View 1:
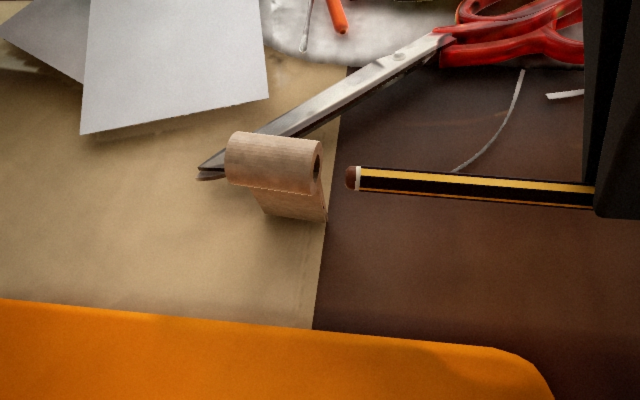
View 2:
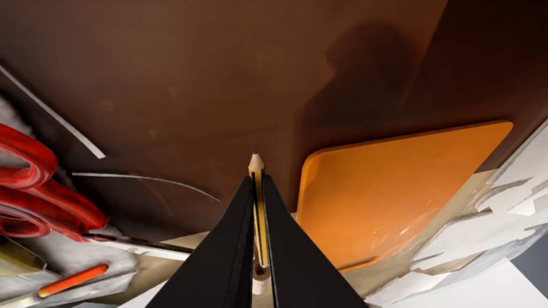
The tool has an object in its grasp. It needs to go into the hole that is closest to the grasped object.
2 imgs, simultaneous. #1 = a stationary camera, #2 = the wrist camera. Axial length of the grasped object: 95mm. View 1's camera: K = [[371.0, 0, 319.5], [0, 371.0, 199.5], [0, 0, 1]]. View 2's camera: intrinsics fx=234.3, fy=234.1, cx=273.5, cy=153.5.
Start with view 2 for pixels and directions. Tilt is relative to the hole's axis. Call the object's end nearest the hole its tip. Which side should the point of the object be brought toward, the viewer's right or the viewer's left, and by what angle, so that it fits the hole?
The viewer's left, 8°
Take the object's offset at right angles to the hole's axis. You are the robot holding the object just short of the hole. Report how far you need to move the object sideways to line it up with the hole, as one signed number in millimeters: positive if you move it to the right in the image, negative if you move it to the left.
-2 mm
